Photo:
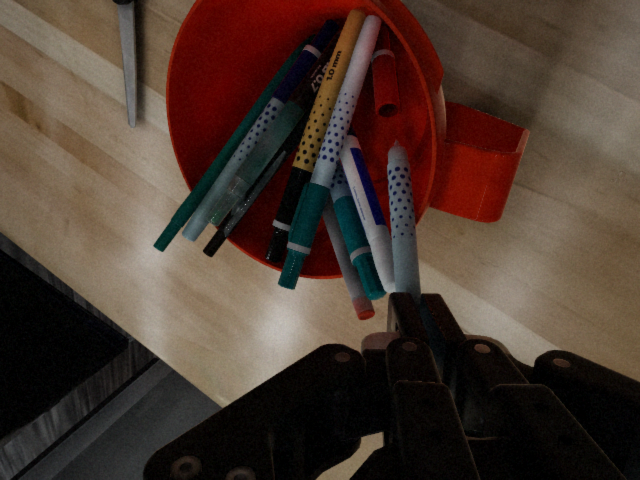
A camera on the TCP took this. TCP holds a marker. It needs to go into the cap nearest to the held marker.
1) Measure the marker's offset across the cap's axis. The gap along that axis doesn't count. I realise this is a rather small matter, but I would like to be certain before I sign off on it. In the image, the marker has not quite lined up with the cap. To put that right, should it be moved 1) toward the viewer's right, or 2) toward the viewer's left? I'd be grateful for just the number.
2

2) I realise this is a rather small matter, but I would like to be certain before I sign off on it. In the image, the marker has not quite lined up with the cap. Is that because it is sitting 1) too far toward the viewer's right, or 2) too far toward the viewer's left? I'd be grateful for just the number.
1

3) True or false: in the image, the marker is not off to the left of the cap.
True

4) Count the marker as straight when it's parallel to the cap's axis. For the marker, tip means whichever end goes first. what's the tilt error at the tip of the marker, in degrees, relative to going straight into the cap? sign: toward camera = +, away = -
-4°

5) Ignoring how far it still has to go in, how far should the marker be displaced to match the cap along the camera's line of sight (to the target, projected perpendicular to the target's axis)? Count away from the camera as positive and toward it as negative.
-3 mm

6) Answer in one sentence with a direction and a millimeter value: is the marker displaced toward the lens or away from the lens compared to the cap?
It is displaced 3 mm away from the lens.
